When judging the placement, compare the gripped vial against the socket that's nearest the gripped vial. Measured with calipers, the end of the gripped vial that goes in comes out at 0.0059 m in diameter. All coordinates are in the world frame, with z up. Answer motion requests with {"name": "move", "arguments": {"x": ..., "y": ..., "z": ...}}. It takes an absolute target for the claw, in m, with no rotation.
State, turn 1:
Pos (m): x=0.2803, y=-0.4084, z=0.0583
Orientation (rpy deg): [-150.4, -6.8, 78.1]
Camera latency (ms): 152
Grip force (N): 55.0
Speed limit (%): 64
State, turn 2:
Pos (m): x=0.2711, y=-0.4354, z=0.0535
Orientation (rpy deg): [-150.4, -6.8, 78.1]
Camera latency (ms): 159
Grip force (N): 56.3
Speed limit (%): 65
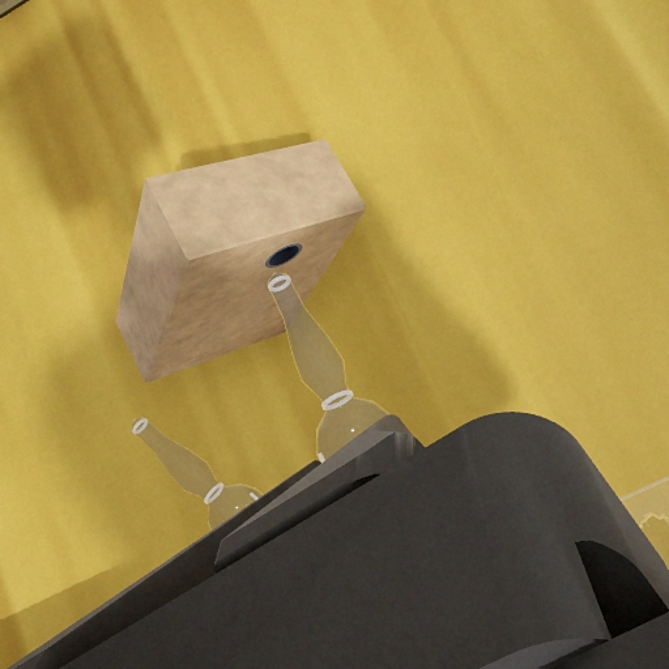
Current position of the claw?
x=0.2711, y=-0.4354, z=0.0535
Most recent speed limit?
65%
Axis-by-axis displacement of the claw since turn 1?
x=-0.0092, y=-0.0270, z=-0.0048
